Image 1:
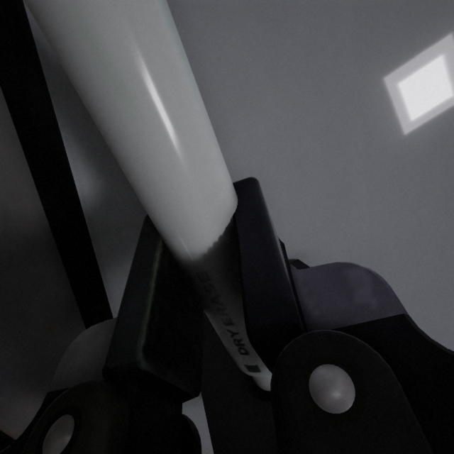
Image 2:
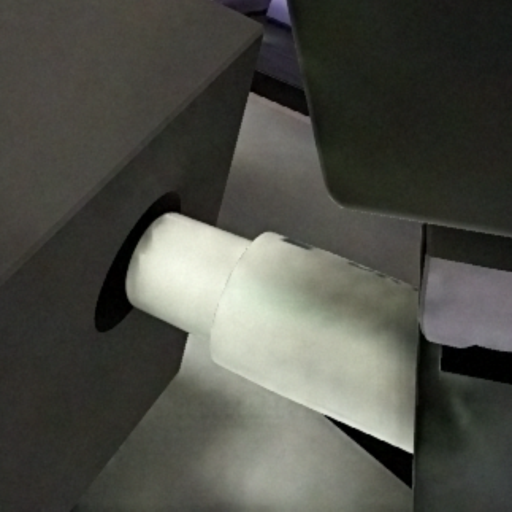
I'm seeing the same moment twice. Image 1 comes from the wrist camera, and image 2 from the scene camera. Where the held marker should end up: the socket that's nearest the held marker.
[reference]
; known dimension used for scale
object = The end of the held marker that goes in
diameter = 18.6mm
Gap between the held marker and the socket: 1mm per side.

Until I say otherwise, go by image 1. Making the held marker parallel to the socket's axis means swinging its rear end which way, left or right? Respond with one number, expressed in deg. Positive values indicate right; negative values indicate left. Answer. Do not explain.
-1
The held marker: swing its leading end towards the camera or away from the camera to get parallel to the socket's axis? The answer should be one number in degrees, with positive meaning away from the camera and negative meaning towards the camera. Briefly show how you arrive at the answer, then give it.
If it were straight, the held marker would be seen about 39° from end-on
It's seen about 30° from end-on
Its rear end leans 39 - 30 = 9° towards the camera, so its leading end points away from the camera
Final answer: -9
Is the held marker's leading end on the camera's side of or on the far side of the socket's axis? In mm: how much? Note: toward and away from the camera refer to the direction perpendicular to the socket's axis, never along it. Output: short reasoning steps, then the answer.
Image 1: leading end at [271, 371], socket at [271, 370]
Image 2: leading end at [150, 257], socket at [139, 261]
Let g be the gap along the axis, d the offset away from image 1's camera, and s the offset to the right in image 1
s ≈ -0.2 mm
In image 1 it looks -0.4 mm out along the axis: 0.63 g + 0.78 d = -0.4
In image 2 it looks 1.0 mm out along the axis: 0.96 g + 0.2 d - 0.19 s = 1.0
Solving: g = 1.3 mm, d = -1.6 mm
Final answer: 1.6 mm to the camera's side
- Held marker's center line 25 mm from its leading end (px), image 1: [250, 325]
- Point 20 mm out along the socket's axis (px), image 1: [250, 329]
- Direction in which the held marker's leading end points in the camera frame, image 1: [0.34, 0.81, 0.47]
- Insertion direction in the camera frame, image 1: [0.40, 0.85, 0.34]
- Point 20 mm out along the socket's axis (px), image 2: [271, 332]
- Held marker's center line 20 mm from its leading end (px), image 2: [286, 314]
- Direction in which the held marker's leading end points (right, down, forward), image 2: [-0.90, -0.33, 0.28]
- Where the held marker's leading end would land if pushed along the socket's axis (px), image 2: [141, 252]
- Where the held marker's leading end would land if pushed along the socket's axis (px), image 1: [272, 373]
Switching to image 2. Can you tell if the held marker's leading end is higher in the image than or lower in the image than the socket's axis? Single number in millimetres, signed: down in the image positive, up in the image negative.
-1.2
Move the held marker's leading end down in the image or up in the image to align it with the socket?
Down
